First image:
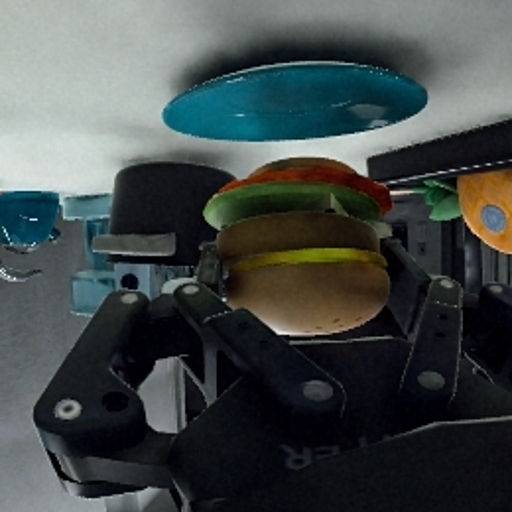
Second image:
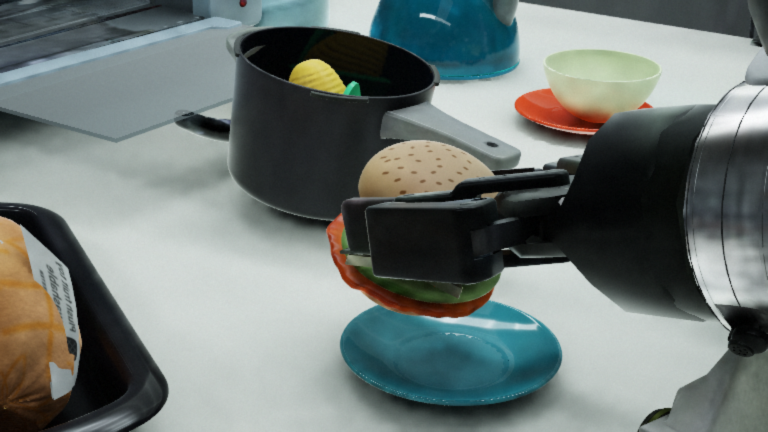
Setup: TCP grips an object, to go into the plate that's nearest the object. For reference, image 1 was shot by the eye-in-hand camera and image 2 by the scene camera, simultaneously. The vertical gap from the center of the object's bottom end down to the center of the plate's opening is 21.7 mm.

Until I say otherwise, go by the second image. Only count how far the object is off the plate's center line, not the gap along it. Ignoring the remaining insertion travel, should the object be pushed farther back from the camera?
No.
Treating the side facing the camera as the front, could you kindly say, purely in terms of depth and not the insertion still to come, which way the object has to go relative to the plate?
Toward the front
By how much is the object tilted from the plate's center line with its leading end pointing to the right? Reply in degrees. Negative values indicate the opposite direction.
-15.5
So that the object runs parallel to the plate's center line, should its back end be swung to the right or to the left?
left
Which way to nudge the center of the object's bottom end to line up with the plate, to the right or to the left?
right
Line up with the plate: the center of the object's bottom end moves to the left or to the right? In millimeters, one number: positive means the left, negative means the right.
-24
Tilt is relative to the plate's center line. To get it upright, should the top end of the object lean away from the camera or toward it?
away
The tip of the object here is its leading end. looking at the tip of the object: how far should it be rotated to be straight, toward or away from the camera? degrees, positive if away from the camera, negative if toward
-11.6°
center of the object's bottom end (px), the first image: (302,180)
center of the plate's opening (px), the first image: (295,116)
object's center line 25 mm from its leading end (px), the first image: (304,234)
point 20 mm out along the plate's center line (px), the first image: (299,169)
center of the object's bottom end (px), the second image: (400,280)
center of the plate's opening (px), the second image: (451,343)
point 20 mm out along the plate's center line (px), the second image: (453,303)
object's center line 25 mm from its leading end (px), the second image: (417,238)
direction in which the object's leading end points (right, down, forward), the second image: [-0.28, 0.78, 0.56]
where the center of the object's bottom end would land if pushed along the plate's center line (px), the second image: (399,323)
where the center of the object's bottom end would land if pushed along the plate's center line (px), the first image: (298,132)
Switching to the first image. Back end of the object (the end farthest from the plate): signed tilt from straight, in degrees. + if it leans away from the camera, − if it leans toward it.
-19.3°
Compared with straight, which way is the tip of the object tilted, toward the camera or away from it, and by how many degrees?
Away from the camera, 19.3°
